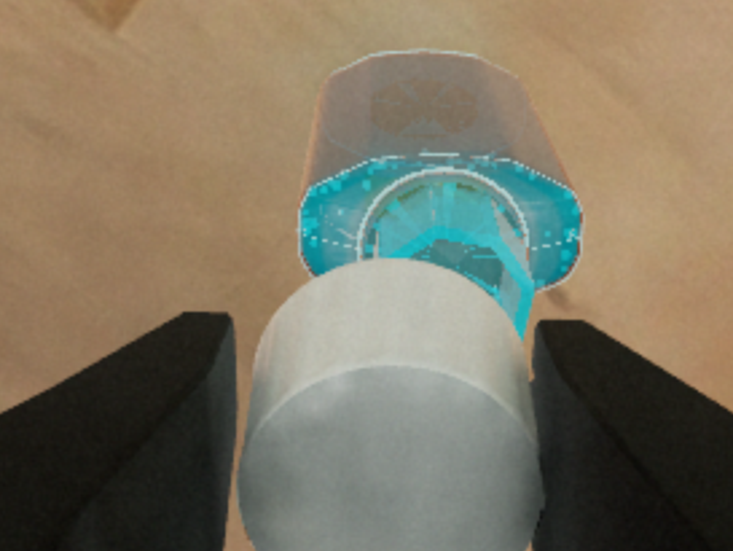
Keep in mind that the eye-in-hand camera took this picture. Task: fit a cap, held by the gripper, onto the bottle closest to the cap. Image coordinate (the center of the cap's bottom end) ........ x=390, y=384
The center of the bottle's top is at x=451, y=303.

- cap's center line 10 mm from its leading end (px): x=390, y=444
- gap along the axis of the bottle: 27.2 mm
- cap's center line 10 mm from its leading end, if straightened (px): x=391, y=444
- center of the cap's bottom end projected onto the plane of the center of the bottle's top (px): x=388, y=264
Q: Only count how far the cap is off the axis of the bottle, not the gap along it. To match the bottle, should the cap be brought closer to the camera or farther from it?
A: Farther
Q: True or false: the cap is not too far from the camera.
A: True
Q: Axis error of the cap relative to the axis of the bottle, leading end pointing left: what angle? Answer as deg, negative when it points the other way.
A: 0
